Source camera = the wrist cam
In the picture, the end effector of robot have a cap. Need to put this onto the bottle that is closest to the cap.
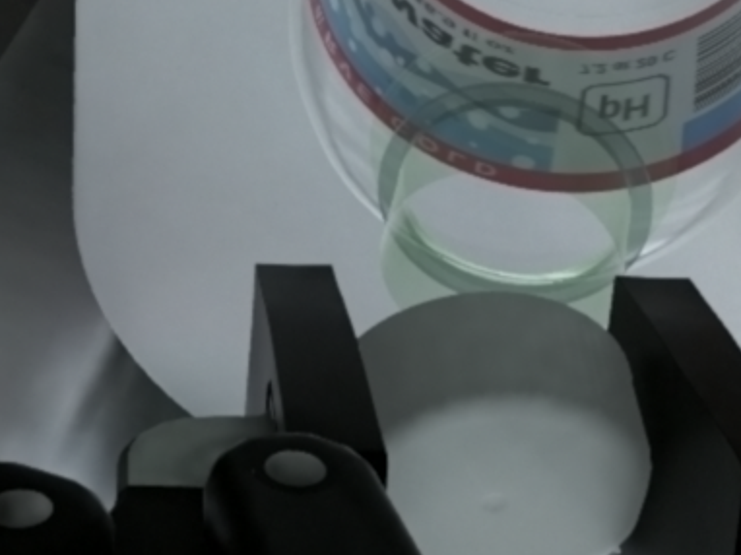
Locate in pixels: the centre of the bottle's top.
(511, 203)
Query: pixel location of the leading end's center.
(475, 403)
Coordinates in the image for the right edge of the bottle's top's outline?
(650, 232)
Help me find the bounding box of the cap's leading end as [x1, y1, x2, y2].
[320, 291, 631, 504]
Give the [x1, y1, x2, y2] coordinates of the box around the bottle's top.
[375, 88, 653, 309]
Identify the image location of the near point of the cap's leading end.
(500, 291)
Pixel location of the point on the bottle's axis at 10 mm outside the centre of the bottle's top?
(499, 263)
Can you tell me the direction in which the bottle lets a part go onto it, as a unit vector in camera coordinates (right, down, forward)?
[0.26, -0.53, 0.81]
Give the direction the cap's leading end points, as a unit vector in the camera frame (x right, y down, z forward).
[-0.02, -0.60, 0.80]
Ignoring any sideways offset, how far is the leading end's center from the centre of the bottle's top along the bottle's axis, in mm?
32.7 mm
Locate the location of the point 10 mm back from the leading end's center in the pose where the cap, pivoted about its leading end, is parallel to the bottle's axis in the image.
(459, 484)
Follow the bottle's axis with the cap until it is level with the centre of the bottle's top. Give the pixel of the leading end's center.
(518, 186)
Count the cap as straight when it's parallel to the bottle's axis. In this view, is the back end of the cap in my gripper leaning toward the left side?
No
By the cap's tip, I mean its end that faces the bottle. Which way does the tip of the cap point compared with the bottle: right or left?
Left
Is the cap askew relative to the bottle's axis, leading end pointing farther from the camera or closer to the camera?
closer
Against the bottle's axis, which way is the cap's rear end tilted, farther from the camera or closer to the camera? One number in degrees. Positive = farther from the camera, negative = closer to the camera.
3
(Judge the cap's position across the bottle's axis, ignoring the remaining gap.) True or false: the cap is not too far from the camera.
True
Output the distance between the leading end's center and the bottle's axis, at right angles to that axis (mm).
2.4
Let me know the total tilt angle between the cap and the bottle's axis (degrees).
16
